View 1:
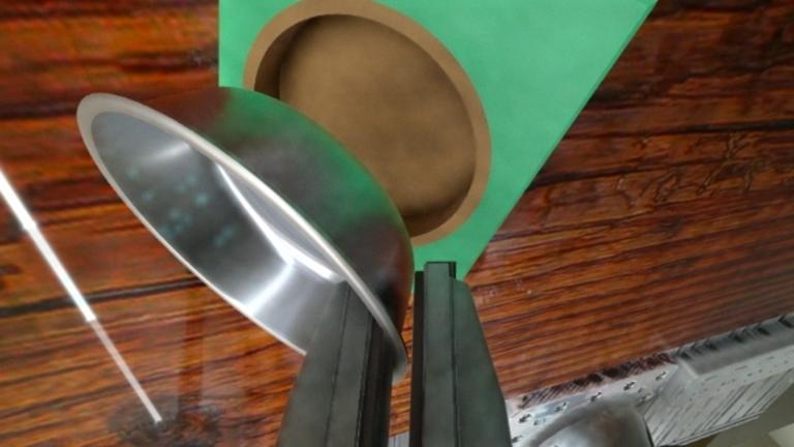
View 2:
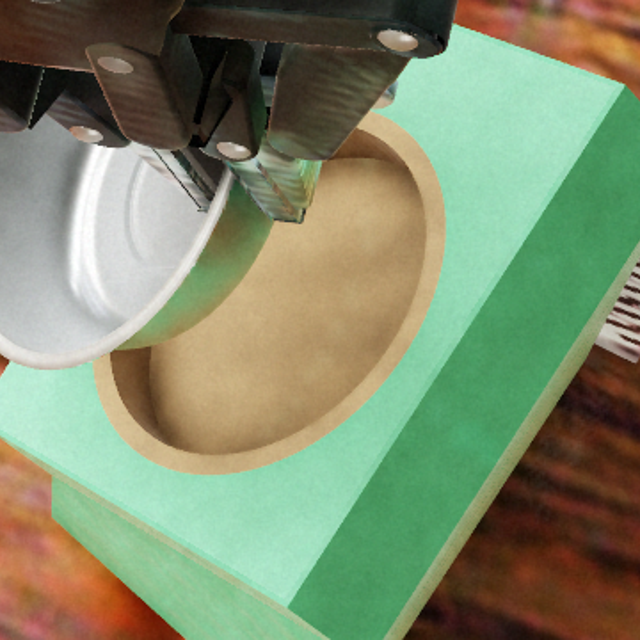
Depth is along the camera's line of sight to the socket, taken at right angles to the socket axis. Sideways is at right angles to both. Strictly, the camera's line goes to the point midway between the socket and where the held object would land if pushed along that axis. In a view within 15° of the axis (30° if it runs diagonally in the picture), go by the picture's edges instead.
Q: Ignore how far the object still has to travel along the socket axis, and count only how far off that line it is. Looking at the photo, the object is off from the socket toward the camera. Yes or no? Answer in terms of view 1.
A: Yes

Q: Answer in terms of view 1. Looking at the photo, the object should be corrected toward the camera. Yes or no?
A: No

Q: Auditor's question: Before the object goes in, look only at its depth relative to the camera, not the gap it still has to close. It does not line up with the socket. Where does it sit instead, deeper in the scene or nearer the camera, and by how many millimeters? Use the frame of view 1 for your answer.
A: Nearer the camera, 4.3 mm

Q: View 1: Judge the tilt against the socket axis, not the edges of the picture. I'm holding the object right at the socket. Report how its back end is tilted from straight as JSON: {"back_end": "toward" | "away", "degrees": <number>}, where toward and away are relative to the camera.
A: {"back_end": "away", "degrees": 15.4}

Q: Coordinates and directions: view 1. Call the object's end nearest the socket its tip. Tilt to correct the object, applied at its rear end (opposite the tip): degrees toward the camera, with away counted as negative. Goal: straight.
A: 15.4°

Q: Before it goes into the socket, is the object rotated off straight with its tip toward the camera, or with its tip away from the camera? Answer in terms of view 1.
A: It's rotated with its tip toward the camera.
